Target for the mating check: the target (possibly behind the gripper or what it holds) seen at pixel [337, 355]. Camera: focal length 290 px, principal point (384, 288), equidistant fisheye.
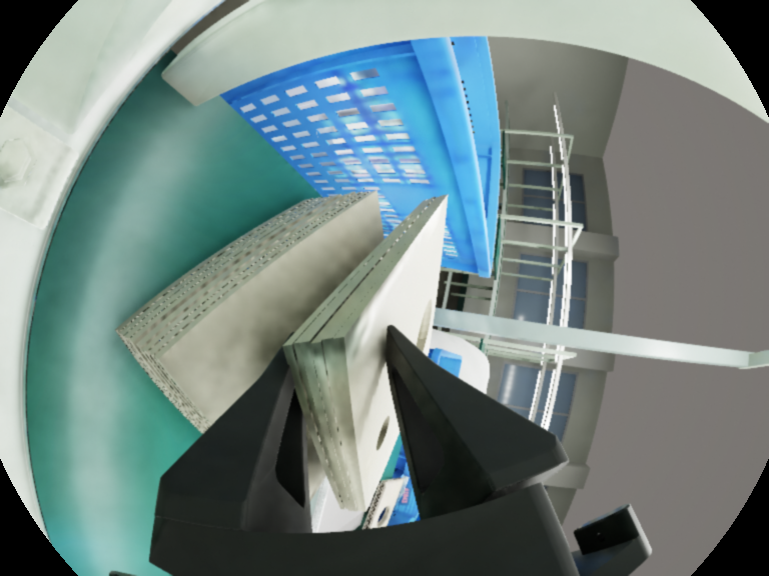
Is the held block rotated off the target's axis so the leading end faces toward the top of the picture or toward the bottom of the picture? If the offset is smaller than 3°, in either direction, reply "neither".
neither
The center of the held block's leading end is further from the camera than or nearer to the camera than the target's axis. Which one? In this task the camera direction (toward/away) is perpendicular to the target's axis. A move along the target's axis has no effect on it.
Further
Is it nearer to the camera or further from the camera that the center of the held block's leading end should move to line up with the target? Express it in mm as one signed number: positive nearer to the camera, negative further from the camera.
+14.7
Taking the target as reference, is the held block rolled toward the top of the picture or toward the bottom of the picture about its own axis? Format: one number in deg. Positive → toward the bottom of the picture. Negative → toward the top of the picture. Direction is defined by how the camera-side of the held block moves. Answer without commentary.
-5
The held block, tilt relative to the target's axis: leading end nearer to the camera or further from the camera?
Nearer
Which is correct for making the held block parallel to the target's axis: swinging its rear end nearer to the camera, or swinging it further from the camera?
Nearer
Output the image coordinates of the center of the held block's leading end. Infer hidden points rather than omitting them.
(384, 353)
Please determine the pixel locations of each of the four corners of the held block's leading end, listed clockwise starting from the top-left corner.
(423, 199), (410, 354), (340, 509), (282, 344)
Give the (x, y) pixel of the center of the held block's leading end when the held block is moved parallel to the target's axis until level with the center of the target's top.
(351, 345)
